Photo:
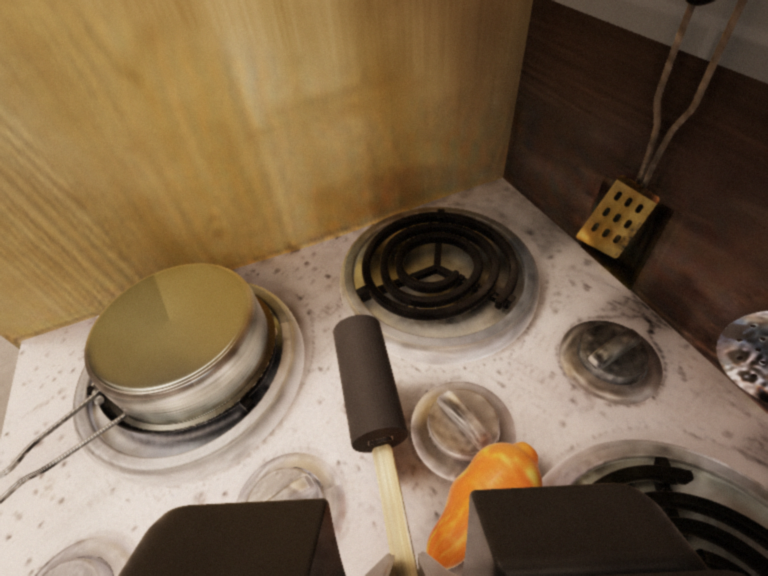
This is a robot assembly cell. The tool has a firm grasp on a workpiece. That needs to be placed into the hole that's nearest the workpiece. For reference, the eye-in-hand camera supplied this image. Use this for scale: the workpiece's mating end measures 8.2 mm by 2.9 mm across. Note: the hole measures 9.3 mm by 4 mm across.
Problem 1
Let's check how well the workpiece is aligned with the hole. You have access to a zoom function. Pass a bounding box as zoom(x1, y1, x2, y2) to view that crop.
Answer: zoom(330, 420, 430, 520)
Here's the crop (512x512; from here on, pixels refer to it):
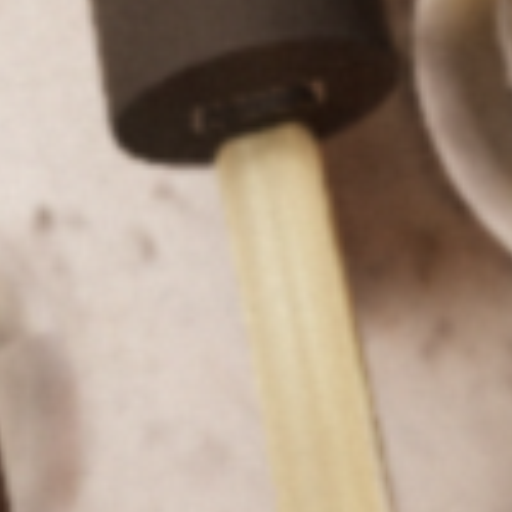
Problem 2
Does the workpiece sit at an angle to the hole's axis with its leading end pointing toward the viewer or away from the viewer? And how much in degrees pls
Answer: 0 degrees
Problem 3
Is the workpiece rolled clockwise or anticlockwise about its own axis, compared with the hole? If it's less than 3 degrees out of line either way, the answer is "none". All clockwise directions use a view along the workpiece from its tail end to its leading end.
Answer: anticlockwise
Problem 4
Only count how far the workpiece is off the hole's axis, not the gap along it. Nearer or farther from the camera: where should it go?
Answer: nearer
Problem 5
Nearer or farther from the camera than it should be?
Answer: farther
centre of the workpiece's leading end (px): [264, 138]
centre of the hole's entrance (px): [258, 105]
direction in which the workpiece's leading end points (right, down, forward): [-0.20, -0.74, 0.65]
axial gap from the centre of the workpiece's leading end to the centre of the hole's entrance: 0.7 mm
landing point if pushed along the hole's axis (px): [262, 129]
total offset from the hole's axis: 5.0 mm
